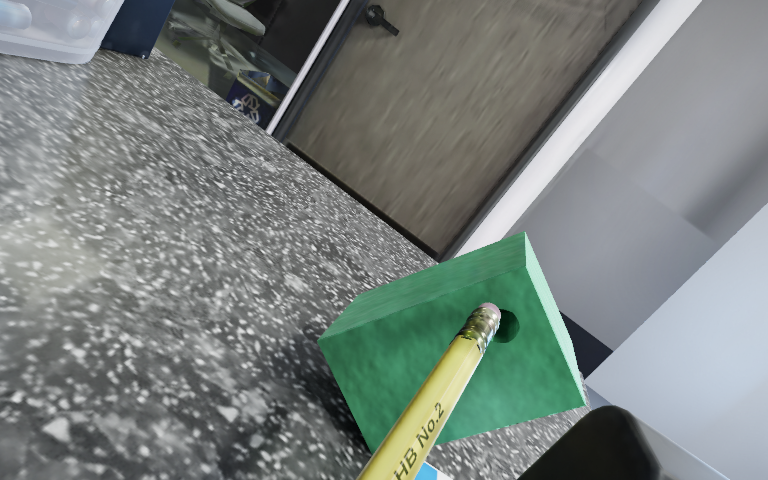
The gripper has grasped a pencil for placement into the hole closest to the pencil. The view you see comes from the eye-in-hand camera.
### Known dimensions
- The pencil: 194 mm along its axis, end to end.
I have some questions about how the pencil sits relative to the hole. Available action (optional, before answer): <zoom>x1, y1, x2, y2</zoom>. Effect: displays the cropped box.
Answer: <zoom>430, 240, 580, 390</zoom>
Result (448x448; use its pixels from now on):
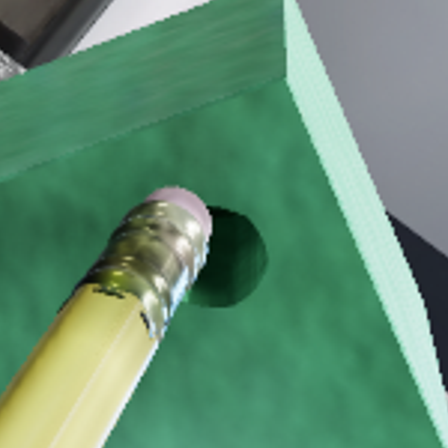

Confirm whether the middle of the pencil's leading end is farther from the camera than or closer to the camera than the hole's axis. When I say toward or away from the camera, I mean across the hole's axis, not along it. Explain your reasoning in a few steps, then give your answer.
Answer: Leading end at [177, 217], hole at [210, 257]
Gap along the axis ≈ 4.3 mm
Pushed straight in, it lands at [180, 199]
Its miss has a component of 52.6 px closer to the camera
Scale that way ≈ 10.64 px/mm
Offset = 52.6 / 10.64 = 4.9 mm
Answer: Closer

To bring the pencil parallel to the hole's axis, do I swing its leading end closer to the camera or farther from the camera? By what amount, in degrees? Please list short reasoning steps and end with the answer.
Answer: Leading end at [177, 217]
30 mm back along its center line: [63, 399]
If it were straight, that would be at [153, 377]
The difference has a component of 42.2 px farther from the camera
At about 13.41 px/mm, that's 42.2 / 13.41 = 3.1 mm
Its rear end leans asin(3.1 / 30) = 6° that way, so its leading end points closer to the camera
Answer: Farther, 6°

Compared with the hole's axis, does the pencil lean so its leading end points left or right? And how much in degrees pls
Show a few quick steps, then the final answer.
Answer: Leading end at [177, 217]
30 mm back along its center line: [63, 399]
If it were straight, that would be at [153, 377]
The difference has a component of 87.7 px left
At about 14.99 px/mm, that's 87.7 / 14.99 = 5.9 mm
Its rear end leans asin(5.9 / 30) = 11° that way, so its leading end points right
Answer: Right, 11°
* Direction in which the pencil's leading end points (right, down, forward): [0.44, -0.30, 0.85]
